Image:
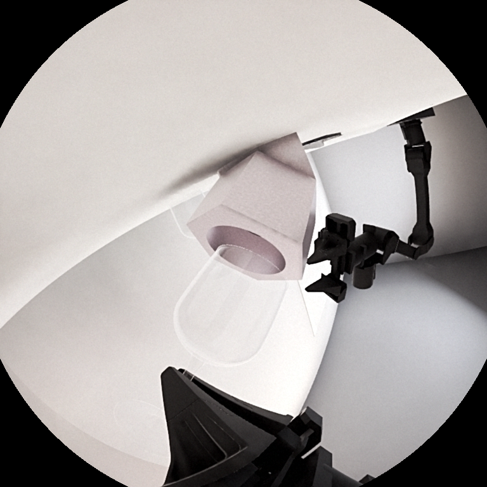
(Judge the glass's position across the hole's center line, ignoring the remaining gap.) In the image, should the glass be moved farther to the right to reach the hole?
No
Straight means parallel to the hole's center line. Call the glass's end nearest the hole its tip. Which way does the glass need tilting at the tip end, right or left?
Left
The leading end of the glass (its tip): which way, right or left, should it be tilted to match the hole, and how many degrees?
Left, 6.7°
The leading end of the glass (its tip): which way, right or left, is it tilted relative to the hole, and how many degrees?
Right, 6.7°
